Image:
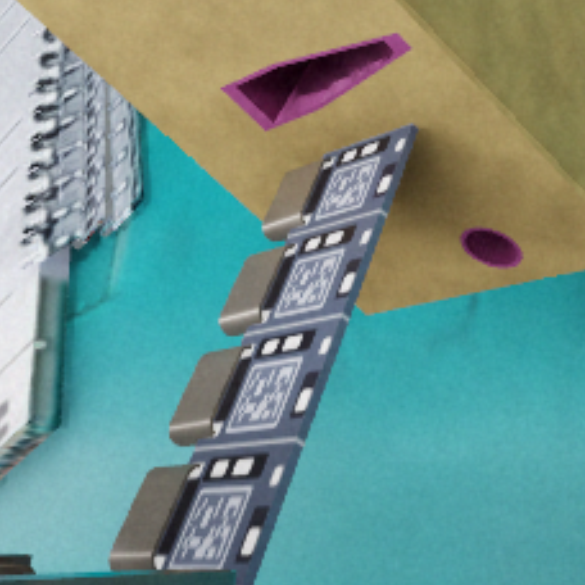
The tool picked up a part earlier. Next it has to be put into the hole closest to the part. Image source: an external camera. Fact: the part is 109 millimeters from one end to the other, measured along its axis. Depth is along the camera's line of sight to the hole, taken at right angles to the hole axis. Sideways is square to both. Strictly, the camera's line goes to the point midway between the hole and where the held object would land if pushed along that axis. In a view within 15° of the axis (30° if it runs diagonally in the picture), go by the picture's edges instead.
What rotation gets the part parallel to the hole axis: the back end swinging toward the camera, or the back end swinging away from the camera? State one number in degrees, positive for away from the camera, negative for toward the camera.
-1.5
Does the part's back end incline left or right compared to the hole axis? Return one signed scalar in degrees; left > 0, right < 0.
-4.1
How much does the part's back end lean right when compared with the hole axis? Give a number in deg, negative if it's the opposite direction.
4.1
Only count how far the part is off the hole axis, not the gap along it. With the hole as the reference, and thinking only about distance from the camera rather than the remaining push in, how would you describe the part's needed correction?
Closer to the camera
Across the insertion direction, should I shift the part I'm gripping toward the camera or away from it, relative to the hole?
I should shift it toward the camera.
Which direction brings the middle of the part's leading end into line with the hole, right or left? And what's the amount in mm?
7.3 mm left
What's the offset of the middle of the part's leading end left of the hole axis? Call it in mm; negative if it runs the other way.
-7.3
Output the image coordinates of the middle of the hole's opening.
[318, 77]
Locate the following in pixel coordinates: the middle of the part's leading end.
[356, 145]
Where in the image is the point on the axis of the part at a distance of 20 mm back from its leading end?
[288, 313]
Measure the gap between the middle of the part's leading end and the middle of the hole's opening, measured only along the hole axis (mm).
0.6
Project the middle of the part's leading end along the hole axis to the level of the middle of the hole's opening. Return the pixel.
[358, 141]
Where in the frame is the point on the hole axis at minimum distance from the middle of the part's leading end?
[315, 81]
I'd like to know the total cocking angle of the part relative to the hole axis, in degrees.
4.3
